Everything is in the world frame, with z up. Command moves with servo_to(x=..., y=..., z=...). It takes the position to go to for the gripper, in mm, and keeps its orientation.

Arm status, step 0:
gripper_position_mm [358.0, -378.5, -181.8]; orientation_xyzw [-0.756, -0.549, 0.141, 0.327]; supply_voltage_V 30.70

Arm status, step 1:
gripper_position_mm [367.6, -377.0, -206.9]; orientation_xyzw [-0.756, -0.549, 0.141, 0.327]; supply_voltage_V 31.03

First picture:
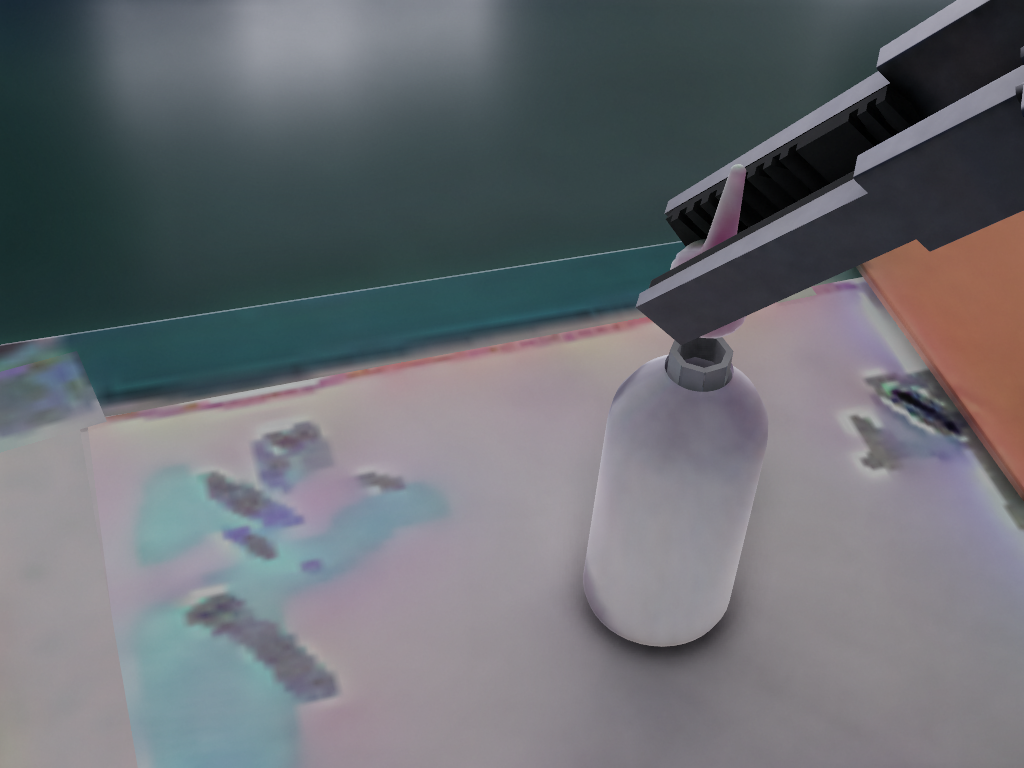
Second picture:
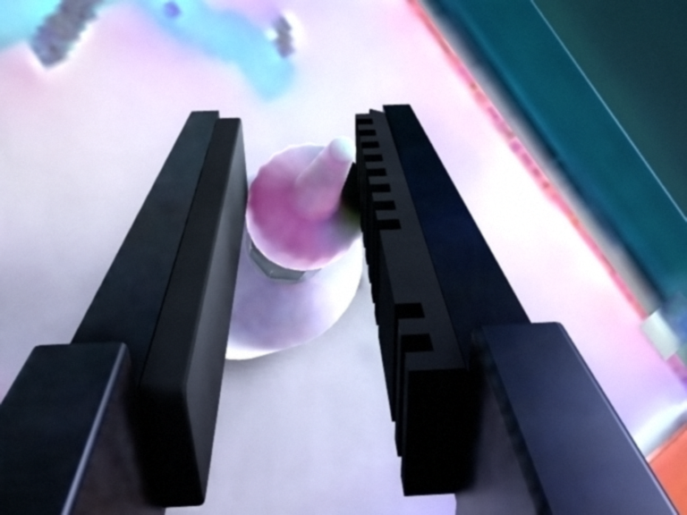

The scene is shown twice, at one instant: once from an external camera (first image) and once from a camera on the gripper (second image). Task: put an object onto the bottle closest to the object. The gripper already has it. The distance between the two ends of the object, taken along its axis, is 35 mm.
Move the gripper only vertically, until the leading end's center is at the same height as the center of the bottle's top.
servo_to(x=367.6, y=-377.0, z=-217.0)
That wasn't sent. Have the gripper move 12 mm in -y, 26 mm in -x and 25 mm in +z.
servo_to(x=341.6, y=-389.0, z=-181.9)
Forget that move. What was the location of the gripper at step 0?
[358.0, -378.5, -181.8]
